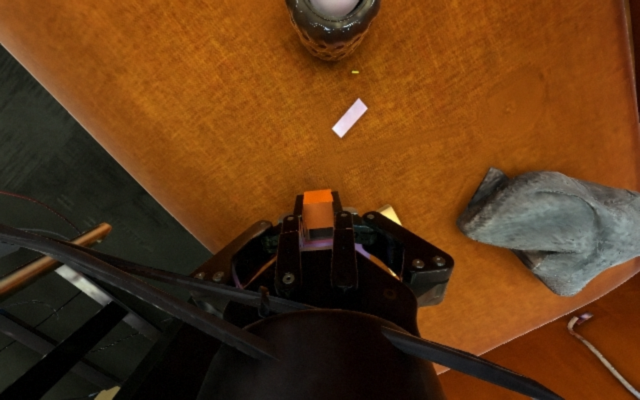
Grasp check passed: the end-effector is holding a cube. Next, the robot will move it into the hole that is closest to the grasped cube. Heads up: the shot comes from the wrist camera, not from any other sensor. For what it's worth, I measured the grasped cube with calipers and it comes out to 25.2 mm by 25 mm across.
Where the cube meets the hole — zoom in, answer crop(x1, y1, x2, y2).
crop(270, 160, 370, 260)
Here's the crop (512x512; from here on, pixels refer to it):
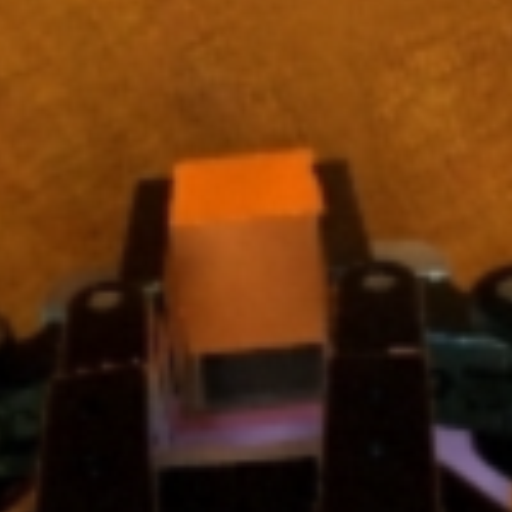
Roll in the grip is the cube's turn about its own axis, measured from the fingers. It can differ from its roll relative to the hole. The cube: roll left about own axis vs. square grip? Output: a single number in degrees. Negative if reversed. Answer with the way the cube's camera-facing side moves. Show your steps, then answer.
Across its leading end, its midline runs from (190, 316) to (327, 302)
Square in the fingers, that would run from (190, 315) to (327, 303)
So it's rolled about 1° right
So: -1
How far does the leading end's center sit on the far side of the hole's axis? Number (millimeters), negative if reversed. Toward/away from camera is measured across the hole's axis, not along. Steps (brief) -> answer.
Leading end at (259, 309), hole at (267, 362)
Gap along the axis ≈ 13.3 mm
Pushed straight in, it lands at (265, 373)
Its miss has a component of 11.0 px toward the camera
Scale that way ≈ 2.68 px/mm
Offset = 11.0 / 2.68 = 4.1 mm
So: -4.1
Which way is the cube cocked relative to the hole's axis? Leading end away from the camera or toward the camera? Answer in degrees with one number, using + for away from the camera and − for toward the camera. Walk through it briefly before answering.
If it were straight, the cube would be seen about 63° from end-on
It's seen about 58° from end-on
Its back end leans 63 - 58 = 5° toward the camera, so its leading end points away from the camera
So: 5
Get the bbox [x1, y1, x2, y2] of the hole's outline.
[192, 320, 350, 410]
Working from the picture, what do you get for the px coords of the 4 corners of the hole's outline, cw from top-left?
(195, 334), (333, 320), (350, 393), (192, 410)
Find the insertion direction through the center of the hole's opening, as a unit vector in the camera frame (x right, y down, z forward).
[0.09, 0.93, 0.35]
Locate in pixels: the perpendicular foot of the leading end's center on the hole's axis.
(261, 299)
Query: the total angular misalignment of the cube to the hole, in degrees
6°
